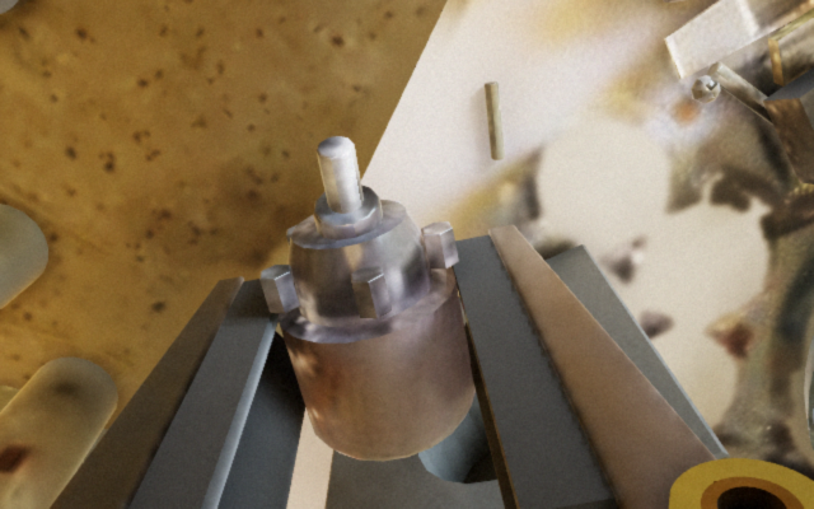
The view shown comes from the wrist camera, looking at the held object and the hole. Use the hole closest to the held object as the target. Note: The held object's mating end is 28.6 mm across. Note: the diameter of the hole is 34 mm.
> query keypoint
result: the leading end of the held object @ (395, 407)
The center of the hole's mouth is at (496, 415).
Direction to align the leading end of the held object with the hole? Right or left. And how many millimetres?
right, 15.6 mm
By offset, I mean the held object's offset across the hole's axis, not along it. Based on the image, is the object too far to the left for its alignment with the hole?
Yes
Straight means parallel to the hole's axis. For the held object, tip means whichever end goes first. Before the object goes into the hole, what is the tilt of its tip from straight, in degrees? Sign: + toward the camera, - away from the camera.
-6.3°
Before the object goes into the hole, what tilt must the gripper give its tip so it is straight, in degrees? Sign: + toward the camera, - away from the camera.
+6.3°
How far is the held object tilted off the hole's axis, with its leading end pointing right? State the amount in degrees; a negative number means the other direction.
-13.6
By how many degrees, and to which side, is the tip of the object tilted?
13.6° to the left
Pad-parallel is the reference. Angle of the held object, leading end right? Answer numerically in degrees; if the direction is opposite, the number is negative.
0.7
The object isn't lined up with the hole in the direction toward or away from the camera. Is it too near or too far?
Too near
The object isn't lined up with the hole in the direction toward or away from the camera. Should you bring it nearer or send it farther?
Farther
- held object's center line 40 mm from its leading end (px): (341, 193)
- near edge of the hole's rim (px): (530, 465)
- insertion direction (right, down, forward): [0.43, 0.83, 0.34]
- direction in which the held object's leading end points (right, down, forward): [0.19, 0.89, 0.42]
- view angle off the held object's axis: 53.4°
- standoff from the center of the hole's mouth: 17.8 mm
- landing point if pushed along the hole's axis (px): (438, 481)
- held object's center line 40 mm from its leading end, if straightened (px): (280, 209)
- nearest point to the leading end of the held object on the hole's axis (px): (459, 343)
